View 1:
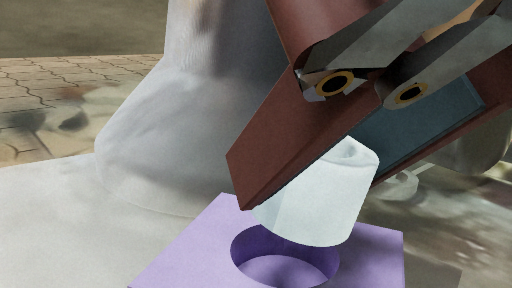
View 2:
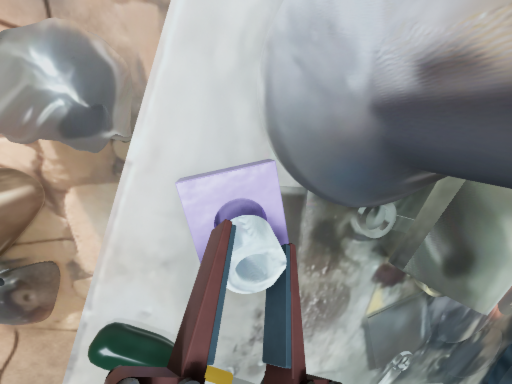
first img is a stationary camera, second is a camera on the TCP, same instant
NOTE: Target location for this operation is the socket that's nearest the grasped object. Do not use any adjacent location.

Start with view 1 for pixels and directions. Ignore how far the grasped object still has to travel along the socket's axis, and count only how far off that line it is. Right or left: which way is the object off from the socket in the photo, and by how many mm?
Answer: Right, 3.7 mm

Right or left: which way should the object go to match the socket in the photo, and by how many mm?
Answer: Left, 3.7 mm

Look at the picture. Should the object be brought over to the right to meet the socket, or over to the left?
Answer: left

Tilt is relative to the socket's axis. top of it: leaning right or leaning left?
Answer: right

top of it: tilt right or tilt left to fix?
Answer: left

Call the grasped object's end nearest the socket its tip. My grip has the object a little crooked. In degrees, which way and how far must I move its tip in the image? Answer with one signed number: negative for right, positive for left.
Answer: -11°
